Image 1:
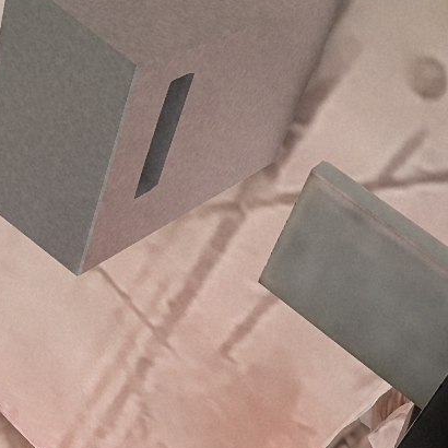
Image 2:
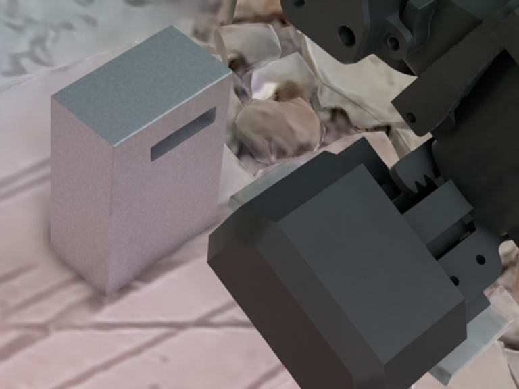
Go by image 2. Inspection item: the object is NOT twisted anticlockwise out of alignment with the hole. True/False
True
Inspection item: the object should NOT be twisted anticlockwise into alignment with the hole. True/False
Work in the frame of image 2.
False
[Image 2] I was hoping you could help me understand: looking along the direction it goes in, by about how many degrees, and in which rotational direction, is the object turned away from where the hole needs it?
3° clockwise
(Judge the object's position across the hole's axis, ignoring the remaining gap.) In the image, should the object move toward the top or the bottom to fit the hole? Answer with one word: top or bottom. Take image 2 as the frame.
bottom
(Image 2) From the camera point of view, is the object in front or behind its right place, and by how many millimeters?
Behind, 1.6 mm
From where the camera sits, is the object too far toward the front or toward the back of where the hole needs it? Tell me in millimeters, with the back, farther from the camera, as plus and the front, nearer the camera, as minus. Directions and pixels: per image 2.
+1.6 mm
